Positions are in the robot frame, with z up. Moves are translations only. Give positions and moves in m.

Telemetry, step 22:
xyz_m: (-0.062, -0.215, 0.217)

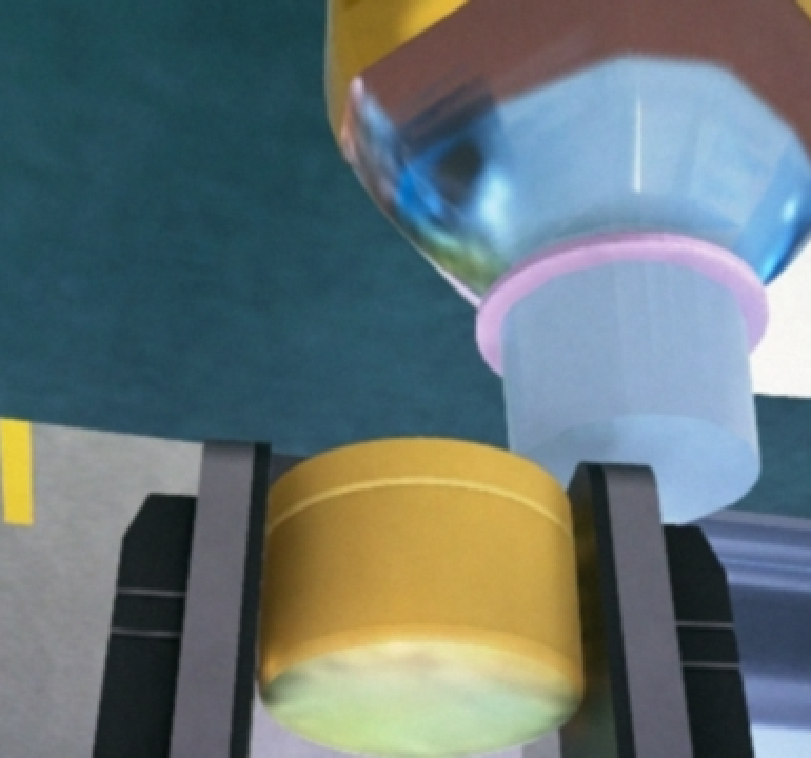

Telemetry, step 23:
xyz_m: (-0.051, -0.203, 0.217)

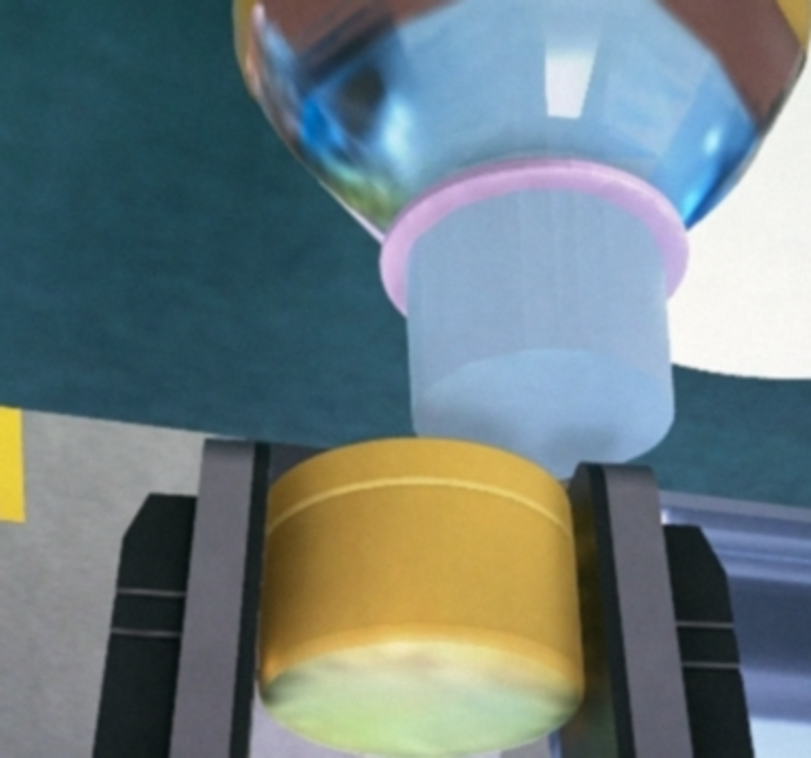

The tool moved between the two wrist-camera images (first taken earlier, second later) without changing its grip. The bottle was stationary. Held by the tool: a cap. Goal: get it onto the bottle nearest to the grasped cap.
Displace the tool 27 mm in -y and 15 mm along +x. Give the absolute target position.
(-0.036, -0.230, 0.217)

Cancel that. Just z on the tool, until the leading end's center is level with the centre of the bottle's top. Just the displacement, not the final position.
(0.000, 0.000, -0.009)
